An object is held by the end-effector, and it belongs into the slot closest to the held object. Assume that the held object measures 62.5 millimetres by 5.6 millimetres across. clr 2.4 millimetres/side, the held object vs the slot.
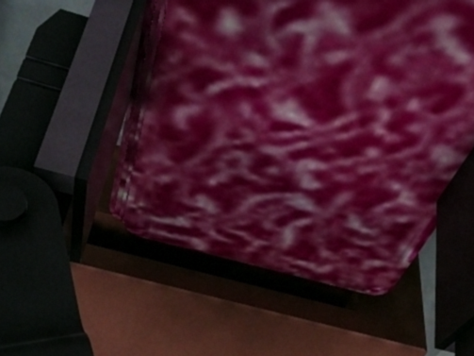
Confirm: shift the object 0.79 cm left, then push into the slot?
Not yet. Swing the object's rear end 6 degrees farther from the camera, pivoting on its leading end. Then make that move, and slide it straight in.
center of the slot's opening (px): (214, 258)
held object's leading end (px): (254, 256)
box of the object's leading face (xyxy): [125, 219, 381, 296]
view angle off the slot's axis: 46 degrees
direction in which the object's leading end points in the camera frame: [-0.29, 0.58, 0.76]
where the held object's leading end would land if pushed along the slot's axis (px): (248, 272)
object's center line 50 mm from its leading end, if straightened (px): (329, 49)
